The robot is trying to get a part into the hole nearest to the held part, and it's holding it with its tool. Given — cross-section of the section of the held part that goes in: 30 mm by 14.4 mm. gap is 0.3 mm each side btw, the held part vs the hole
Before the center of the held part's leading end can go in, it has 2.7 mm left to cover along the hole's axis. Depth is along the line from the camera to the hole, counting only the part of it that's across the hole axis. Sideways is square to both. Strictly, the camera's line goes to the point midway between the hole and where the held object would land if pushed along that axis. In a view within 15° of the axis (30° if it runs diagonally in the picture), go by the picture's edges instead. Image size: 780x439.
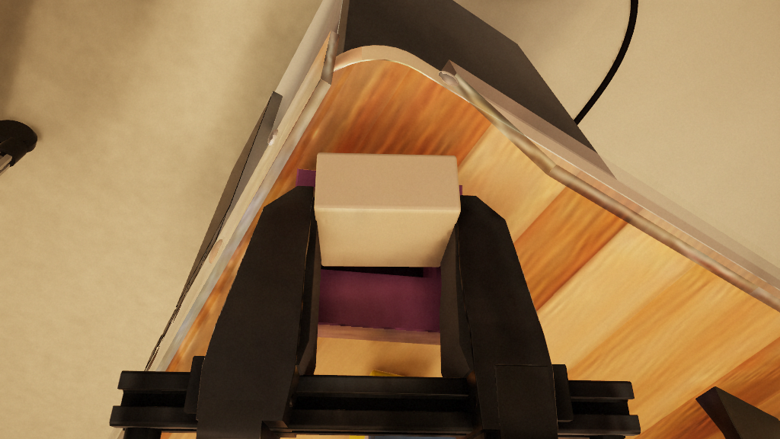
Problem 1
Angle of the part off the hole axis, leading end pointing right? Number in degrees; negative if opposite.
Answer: 6

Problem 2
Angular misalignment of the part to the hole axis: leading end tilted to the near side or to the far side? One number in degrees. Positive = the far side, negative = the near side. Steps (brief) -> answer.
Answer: Leading end at (381, 242)
30 mm back along its center line: (387, 183)
If it were straight, that would be at (398, 198)
The difference has a component of 10.5 px to the far side
At about 4.39 px/mm, that's 10.5 / 4.39 = 2.4 mm
Its rear end leans asin(2.4 / 30) = 5° that way, so its leading end points to the near side
So: -5

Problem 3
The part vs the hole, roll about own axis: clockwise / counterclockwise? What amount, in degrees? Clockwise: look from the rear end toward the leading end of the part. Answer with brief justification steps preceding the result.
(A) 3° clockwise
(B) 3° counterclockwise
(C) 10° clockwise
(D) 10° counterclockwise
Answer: Across its leading end, its midline runs from (322, 241) to (438, 242)
Matched to the hole, that would run from (322, 238) to (438, 245)
So it's rolled about 3° counterclockwise
So: B

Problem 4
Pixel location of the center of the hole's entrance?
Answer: (379, 246)

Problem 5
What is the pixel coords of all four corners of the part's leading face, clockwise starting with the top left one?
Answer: (323, 217), (437, 218), (440, 268), (321, 267)

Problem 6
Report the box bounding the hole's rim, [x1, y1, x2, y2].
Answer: [318, 213, 437, 278]

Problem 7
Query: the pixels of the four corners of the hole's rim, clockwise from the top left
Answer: (323, 213), (437, 224), (436, 278), (318, 269)

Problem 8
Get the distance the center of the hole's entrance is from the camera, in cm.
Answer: 14.2 cm

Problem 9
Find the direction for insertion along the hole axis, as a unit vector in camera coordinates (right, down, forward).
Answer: [-0.14, 0.34, 0.93]

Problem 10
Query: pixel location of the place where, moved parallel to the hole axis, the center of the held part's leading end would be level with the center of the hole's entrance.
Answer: (379, 245)
